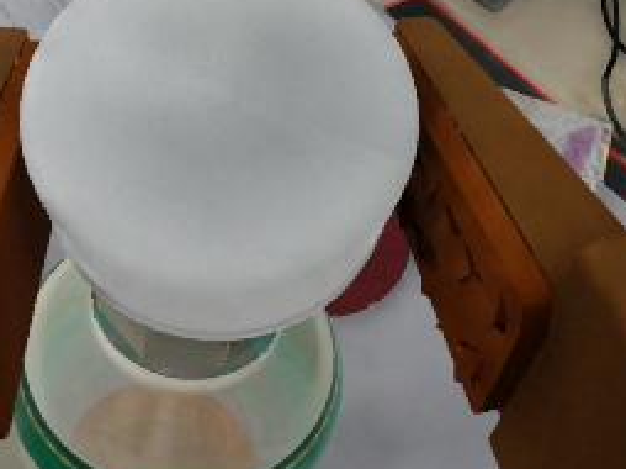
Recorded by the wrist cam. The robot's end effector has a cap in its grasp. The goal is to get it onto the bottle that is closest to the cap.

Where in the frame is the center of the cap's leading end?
(218, 177)

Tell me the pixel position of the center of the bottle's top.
(193, 261)

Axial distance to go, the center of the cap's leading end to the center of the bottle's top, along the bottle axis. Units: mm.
26.4 mm

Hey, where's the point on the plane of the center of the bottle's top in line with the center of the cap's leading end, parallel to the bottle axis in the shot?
(195, 292)

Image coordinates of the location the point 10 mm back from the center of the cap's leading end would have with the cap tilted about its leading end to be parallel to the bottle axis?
(231, 108)

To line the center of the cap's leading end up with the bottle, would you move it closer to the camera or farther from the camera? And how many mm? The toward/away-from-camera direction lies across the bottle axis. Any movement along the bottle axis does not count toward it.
4.3 mm farther

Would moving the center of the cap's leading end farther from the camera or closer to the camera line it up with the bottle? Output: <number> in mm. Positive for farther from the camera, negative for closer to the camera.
4.3

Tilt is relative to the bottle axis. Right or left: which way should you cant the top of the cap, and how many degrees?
Right, 4 degrees

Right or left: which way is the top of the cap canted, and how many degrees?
Left, 4 degrees

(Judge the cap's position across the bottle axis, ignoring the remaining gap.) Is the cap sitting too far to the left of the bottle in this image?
No

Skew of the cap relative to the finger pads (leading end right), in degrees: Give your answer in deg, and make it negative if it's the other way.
0

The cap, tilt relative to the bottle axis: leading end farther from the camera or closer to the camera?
farther
